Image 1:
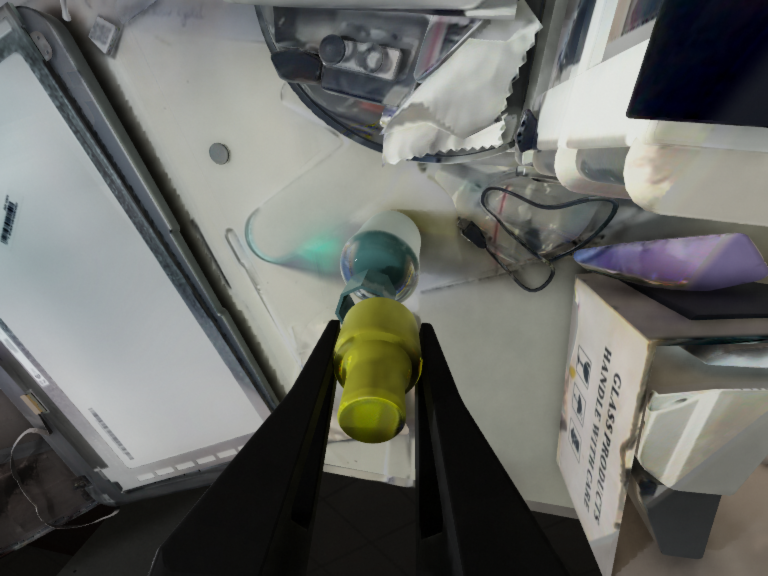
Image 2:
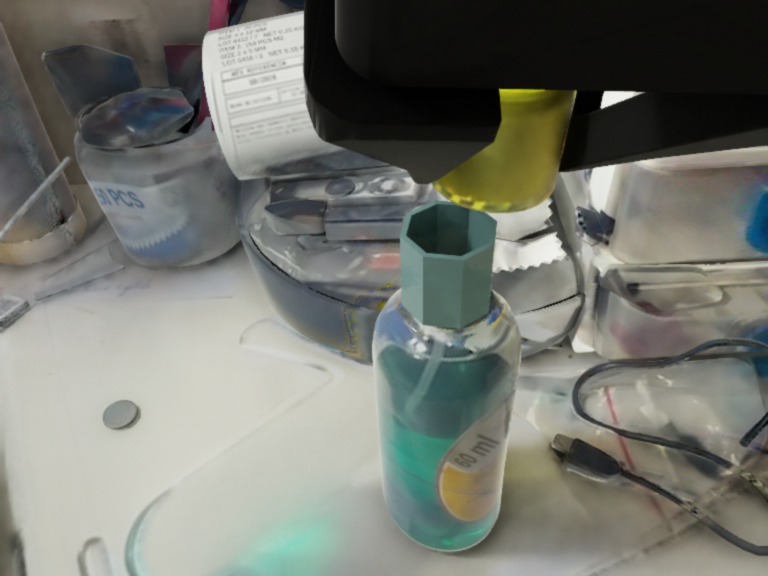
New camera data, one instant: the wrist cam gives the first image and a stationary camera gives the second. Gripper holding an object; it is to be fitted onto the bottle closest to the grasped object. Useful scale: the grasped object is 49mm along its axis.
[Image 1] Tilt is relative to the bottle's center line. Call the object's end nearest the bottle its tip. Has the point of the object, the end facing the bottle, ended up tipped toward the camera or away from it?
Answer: Away from it

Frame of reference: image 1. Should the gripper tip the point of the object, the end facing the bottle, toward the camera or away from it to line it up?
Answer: Toward the camera

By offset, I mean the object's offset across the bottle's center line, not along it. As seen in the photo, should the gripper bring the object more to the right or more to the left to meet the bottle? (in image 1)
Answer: It should bring it more to the left.

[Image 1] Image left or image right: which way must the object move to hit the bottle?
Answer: Image left

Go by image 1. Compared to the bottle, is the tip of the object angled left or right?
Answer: Left.
